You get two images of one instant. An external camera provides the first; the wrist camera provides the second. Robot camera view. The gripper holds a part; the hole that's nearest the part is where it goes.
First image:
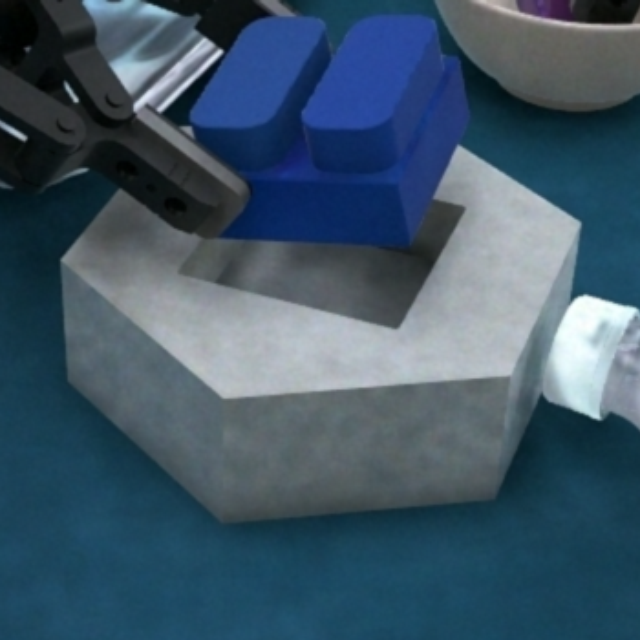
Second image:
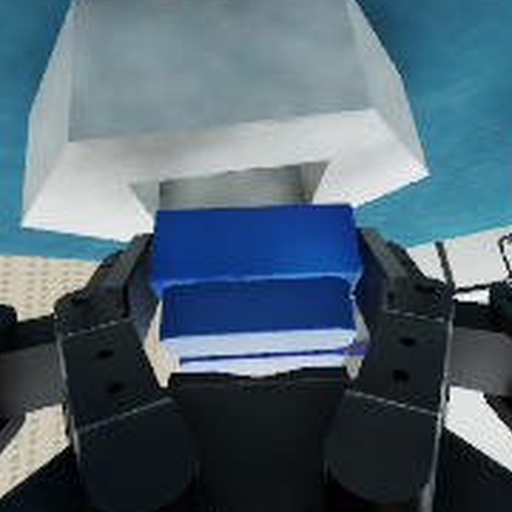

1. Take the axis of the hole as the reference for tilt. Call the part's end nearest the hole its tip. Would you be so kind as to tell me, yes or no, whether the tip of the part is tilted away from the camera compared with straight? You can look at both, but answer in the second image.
Yes

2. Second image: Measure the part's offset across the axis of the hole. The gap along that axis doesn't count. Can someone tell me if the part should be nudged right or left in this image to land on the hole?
It should be nudged left.

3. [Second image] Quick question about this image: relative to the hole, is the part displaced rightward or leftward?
It's displaced rightward.

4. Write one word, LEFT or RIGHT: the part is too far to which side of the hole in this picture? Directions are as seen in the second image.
RIGHT

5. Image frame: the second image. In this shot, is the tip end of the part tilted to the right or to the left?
It's tilted to the right.

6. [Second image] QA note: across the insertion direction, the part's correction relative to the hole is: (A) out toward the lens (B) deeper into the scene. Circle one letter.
A

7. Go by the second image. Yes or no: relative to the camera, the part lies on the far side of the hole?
Yes

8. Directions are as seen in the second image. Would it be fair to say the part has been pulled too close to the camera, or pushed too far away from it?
pushed
